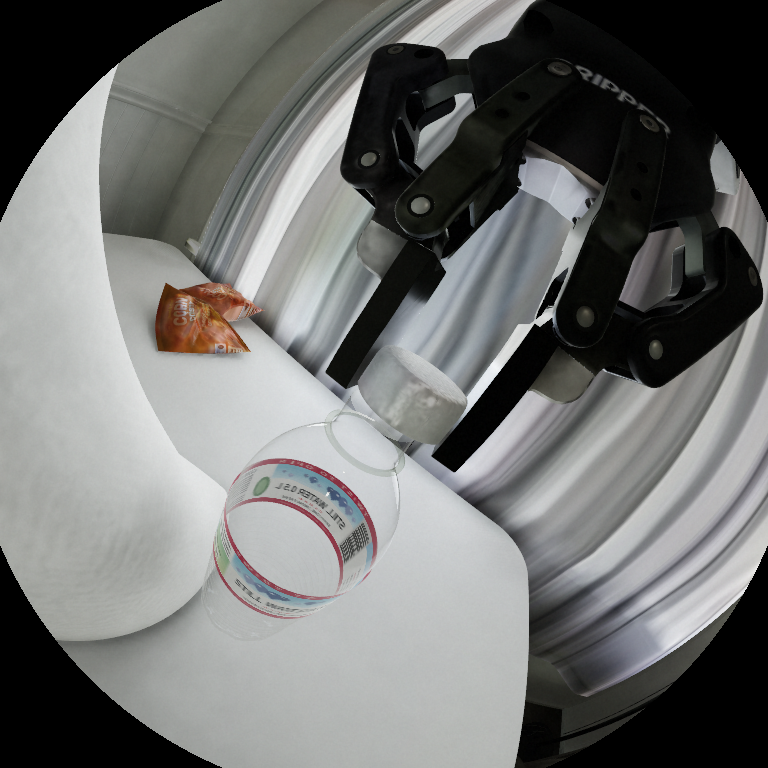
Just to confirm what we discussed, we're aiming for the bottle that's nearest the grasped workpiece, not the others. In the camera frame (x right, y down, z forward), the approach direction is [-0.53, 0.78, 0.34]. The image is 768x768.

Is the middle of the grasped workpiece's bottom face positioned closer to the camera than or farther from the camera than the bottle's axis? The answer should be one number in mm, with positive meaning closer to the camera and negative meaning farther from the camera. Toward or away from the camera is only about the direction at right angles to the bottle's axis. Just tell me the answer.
3.3
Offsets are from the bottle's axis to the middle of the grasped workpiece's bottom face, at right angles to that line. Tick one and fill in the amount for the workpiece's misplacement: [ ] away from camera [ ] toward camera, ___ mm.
Toward camera, 3.3 mm
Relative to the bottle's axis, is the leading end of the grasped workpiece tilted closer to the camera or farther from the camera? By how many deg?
closer, 1 deg
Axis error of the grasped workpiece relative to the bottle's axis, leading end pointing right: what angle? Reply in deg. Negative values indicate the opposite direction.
1
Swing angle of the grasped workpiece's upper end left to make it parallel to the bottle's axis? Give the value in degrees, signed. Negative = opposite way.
-1
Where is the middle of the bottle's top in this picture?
[385, 414]
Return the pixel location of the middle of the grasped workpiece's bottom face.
[403, 408]
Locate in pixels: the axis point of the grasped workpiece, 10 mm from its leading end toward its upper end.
[424, 378]
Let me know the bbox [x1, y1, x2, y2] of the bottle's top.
[351, 389, 417, 442]
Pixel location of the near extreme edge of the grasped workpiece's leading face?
[390, 427]
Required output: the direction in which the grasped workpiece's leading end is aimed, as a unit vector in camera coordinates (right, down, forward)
[-0.53, 0.79, 0.32]
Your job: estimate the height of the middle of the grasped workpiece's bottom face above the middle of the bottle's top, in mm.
6.0 mm
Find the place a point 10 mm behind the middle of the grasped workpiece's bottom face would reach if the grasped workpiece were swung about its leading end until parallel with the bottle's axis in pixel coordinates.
[424, 379]
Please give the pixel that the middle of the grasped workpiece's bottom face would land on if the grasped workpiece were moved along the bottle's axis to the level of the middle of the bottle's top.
[391, 424]
